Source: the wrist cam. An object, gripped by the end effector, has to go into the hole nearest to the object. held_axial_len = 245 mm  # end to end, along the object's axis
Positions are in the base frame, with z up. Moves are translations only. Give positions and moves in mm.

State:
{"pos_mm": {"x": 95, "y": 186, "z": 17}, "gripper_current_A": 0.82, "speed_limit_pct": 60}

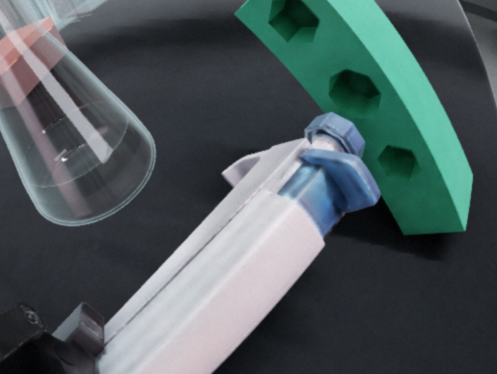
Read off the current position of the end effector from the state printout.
{"x": 95, "y": 186, "z": 17}
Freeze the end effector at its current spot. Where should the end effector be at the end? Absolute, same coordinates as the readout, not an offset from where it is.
{"x": 95, "y": 186, "z": 17}
